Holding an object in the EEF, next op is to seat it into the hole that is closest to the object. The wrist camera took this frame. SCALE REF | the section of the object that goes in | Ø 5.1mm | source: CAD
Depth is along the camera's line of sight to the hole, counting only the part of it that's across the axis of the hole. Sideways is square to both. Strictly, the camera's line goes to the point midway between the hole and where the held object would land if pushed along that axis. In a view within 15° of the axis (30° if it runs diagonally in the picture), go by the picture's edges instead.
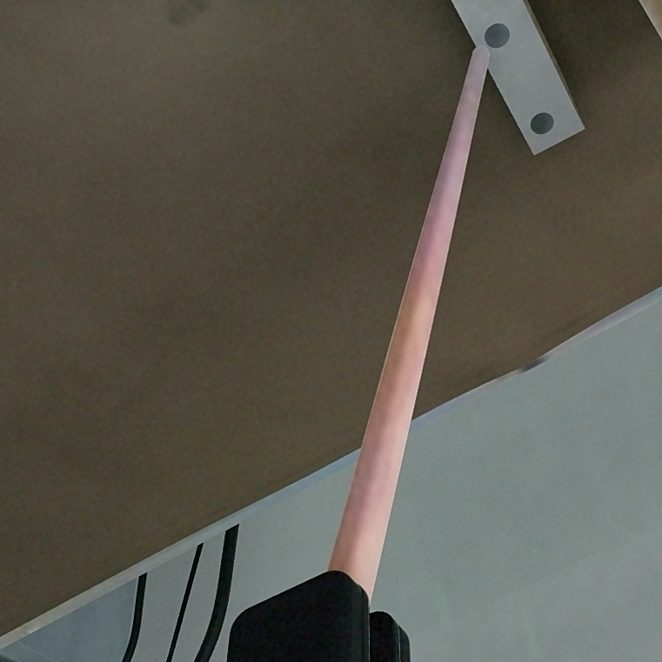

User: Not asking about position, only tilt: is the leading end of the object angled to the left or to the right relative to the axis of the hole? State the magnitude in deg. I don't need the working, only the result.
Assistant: 14° right
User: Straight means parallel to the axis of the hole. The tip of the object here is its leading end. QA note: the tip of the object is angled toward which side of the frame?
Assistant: Right
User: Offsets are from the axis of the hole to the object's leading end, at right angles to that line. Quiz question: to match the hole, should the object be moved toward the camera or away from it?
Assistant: Away from it
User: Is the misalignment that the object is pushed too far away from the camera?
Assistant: No
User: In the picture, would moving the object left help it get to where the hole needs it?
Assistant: No
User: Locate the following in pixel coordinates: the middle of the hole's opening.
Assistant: (497, 35)
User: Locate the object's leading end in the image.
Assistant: (482, 51)
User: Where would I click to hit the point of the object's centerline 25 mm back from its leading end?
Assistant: (470, 95)
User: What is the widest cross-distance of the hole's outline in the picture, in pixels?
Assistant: 26
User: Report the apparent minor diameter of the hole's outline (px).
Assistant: 23
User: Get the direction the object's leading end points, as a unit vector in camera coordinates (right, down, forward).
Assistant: [0.18, -0.71, 0.68]
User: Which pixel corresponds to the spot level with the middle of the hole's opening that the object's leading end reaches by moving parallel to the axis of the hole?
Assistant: (472, 21)
